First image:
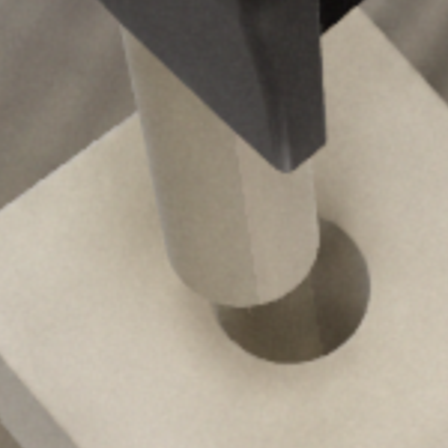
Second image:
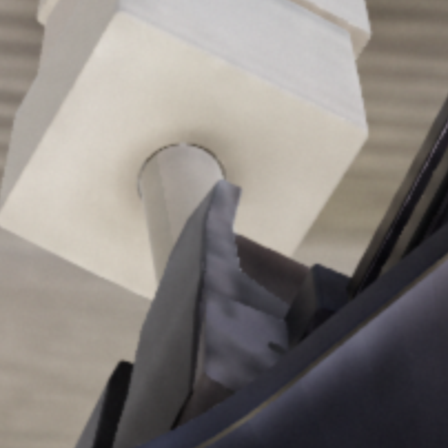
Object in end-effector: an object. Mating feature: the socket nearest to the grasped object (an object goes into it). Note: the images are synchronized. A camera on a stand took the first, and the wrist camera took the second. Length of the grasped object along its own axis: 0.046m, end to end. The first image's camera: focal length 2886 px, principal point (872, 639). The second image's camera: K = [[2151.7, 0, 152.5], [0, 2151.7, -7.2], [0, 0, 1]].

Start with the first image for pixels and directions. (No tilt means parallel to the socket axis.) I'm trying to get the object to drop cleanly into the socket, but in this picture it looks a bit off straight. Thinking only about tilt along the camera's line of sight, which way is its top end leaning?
Away from the camera
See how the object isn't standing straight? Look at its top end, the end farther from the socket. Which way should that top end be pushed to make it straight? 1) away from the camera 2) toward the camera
2
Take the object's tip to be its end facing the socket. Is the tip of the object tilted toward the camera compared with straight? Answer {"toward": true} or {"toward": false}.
{"toward": true}
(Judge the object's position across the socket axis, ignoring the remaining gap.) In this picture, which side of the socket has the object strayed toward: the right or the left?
It has strayed toward the left.
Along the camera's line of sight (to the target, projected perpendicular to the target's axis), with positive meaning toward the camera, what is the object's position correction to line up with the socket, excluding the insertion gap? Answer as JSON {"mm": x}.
{"mm": 1.2}
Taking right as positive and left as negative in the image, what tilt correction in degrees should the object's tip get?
2°
